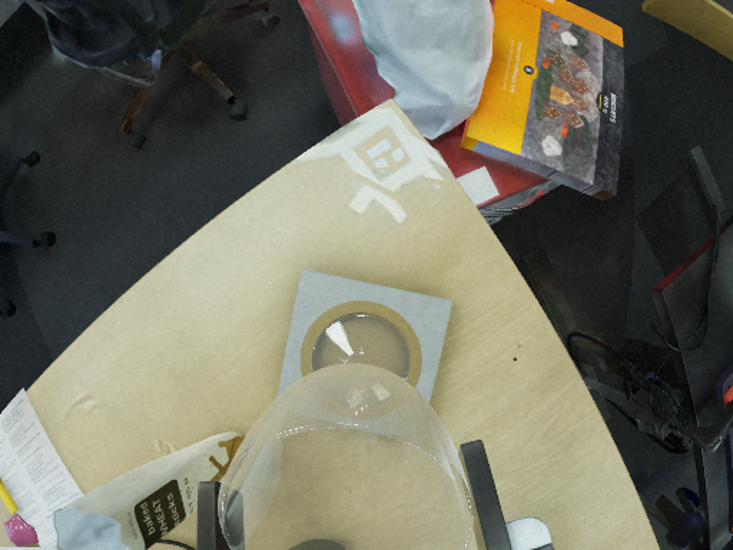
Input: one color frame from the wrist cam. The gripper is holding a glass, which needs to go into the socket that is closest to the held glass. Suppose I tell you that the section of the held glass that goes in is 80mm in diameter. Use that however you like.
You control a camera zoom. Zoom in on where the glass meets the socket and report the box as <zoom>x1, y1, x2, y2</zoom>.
<zoom>200, 180, 570, 550</zoom>
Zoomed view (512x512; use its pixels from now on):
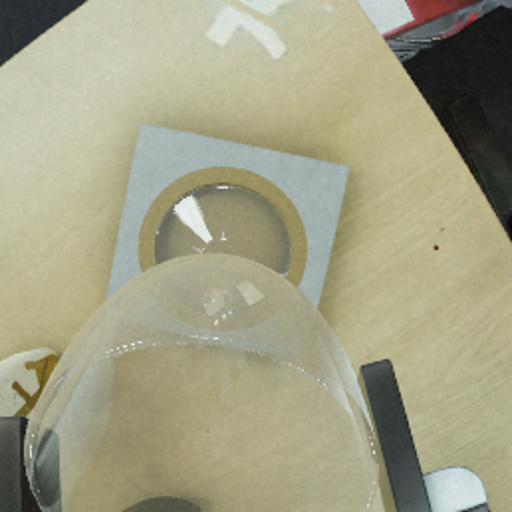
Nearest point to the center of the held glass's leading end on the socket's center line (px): (221, 253)
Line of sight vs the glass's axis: 15°
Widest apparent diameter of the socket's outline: 137 px
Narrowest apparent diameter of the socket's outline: 132 px
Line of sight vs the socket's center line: 11°
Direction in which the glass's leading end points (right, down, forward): [0.01, -0.03, 1.00]

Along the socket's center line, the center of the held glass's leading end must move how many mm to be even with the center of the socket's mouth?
Can't tell exactly from nearly end-on: about 0 to 28 mm. A look from the side would settle it.
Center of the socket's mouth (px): (222, 251)
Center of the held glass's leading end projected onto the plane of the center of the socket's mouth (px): (222, 251)
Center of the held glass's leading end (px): (222, 252)
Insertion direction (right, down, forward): [0.02, 0.04, 1.00]
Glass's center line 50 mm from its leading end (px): (219, 279)

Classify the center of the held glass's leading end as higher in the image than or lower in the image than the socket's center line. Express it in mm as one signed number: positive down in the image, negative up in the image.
-0.2

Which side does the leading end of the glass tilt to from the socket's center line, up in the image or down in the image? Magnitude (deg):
Up, 4°
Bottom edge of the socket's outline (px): (222, 316)
